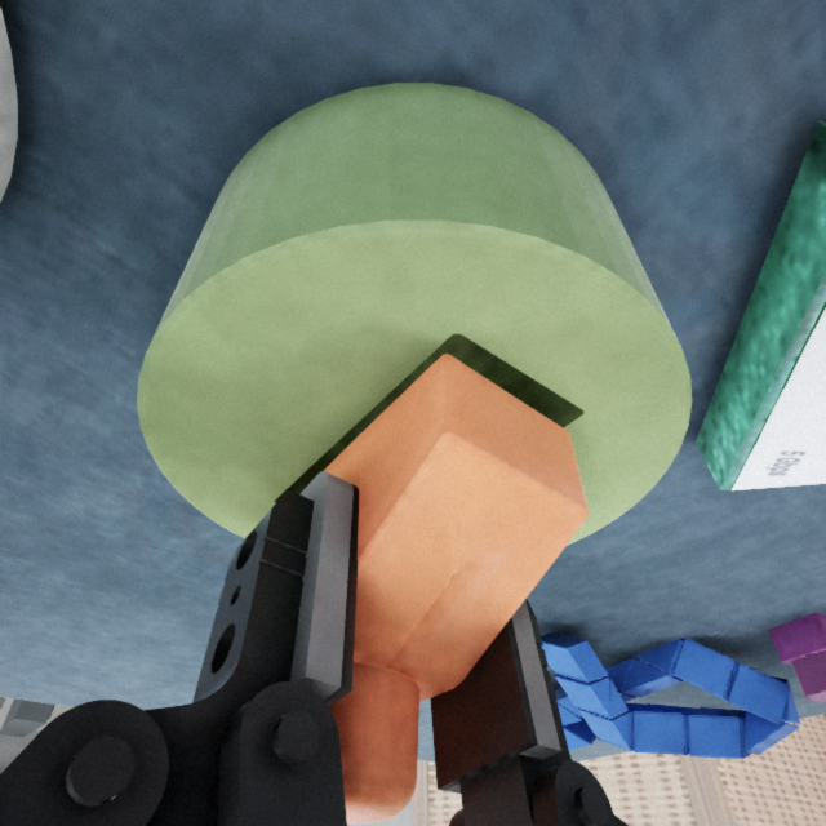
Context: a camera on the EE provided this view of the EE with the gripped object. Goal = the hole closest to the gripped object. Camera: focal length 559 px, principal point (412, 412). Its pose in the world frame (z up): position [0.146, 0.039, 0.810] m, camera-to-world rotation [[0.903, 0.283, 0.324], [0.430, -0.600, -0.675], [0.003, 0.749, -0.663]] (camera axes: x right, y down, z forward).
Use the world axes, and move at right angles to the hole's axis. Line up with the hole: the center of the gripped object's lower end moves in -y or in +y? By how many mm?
1.1 mm +y

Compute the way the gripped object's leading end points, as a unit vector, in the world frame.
[0.05, -0.03, -1.00]

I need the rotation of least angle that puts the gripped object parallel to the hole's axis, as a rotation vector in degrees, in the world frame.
[2, 3, 0]

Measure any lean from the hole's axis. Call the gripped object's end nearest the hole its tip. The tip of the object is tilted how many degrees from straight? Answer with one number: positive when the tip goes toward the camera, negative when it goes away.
-3°

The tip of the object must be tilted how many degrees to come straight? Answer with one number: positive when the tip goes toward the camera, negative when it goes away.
+3°

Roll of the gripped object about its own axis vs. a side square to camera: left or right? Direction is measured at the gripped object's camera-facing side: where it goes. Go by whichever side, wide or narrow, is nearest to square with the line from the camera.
Right

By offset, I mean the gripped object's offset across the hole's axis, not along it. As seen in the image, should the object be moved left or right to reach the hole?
Right

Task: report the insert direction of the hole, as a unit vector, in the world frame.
[0.00, 0.00, -1.00]

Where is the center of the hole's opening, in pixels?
(414, 461)

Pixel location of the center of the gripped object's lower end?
(406, 478)

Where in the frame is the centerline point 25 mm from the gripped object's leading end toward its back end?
(401, 589)

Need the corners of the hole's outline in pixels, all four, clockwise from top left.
(272, 502), (454, 330), (587, 412), (389, 544)

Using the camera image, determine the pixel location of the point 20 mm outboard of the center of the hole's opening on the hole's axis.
(415, 546)

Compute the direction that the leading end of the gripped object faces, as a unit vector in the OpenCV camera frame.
[0.03, -0.72, 0.70]

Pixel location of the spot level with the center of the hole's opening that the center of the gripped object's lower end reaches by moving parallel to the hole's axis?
(406, 463)

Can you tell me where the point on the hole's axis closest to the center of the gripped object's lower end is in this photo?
(414, 477)

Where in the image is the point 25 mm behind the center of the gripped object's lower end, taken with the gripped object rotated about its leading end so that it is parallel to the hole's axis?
(406, 592)
